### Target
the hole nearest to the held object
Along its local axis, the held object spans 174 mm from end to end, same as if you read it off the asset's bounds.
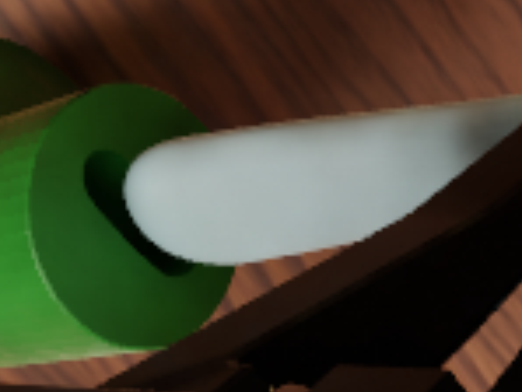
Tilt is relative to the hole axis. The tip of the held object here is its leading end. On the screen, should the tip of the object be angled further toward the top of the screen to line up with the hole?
No
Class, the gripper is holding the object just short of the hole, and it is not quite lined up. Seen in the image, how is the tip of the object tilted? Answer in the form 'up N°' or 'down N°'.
up 2°
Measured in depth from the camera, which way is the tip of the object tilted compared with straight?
Toward the camera
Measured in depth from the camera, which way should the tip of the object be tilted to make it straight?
Away from the camera
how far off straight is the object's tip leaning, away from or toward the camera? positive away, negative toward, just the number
-10°
